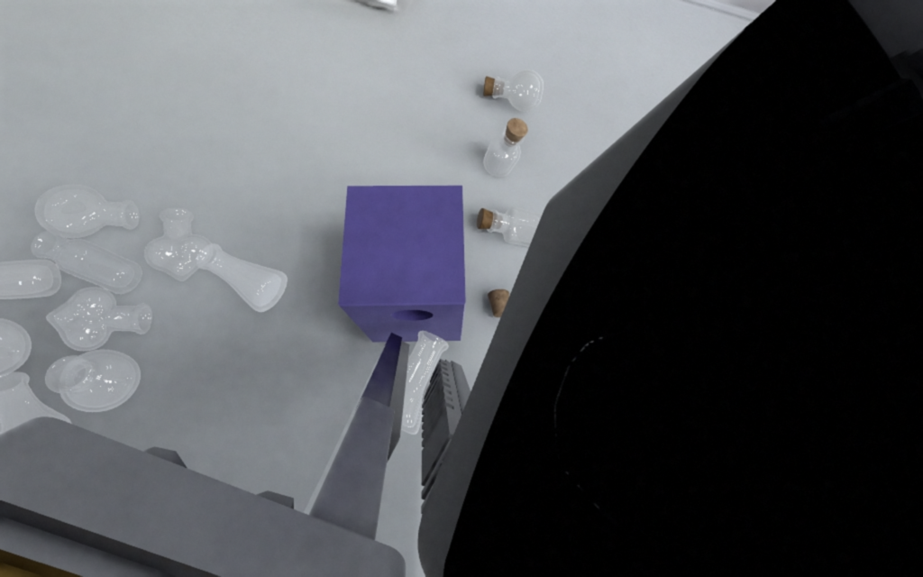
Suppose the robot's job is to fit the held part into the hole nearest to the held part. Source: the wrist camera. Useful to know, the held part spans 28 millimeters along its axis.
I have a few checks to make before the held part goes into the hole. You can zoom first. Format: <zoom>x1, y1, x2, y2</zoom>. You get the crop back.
<zoom>390, 290, 510, 410</zoom>
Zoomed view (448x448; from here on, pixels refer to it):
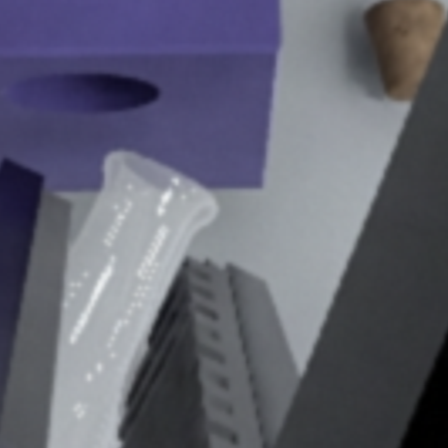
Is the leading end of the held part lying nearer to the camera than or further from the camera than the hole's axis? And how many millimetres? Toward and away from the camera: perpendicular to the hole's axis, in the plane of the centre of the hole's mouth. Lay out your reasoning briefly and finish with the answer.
Leading end at (165, 178), hole at (82, 93)
Gap along the axis ≈ 4.6 mm
Pushed straight in, it lands at (165, 124)
Its miss has a component of 30.6 px further from the camera
Scale that way ≈ 3.08 px/mm
Offset = 30.6 / 3.08 = 9.9 mm
Answer: Further, 9.9 mm
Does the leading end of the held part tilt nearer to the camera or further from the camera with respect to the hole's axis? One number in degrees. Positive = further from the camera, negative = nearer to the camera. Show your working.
If it were straight, the held part would be seen about 78° from end-on
It's seen about 76° from end-on
Its tail end leans 78 - 76 = 2° nearer to the camera, so its leading end points further from the camera
Answer: 2
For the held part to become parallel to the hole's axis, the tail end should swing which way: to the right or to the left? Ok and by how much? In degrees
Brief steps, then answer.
Leading end at (165, 178)
10 mm back along its center line: (110, 286)
If it were straight, that would be at (165, 299)
The difference has a component of 55.1 px to the left
At about 12.4 px/mm, that's 55.1 / 12.4 = 4.4 mm
Its tail end leans asin(4.4 / 10) = 26° that way, so its leading end points to the right
Answer: Right, 26°
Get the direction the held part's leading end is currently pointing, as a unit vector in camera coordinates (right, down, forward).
[0.42, -0.83, 0.37]
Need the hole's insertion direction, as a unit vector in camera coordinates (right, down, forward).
[-0.02, -0.95, 0.32]
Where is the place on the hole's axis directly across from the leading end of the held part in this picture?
(81, 151)
